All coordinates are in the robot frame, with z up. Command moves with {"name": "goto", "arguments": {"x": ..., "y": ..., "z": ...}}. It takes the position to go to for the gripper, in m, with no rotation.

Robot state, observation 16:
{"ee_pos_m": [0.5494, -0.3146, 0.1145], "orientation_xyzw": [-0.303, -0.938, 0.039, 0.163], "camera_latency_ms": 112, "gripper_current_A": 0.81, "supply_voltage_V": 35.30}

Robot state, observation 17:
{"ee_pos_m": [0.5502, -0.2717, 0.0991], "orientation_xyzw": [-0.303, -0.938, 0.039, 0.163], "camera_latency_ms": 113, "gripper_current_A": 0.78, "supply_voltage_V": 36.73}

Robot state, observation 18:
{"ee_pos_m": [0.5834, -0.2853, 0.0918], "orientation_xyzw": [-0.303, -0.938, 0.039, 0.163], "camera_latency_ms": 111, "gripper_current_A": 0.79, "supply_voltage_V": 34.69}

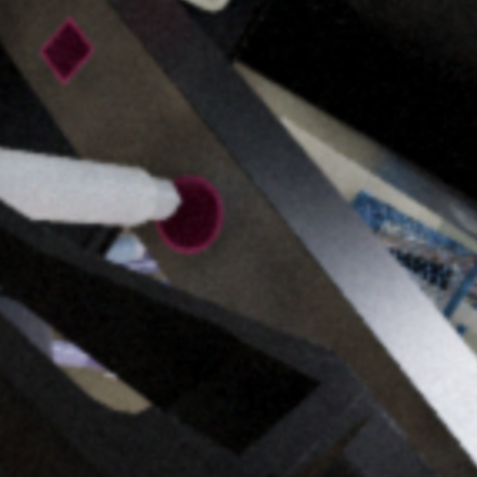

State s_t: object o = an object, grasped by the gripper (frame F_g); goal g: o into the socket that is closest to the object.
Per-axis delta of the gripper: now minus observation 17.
[0.0332, -0.0136, -0.0073]
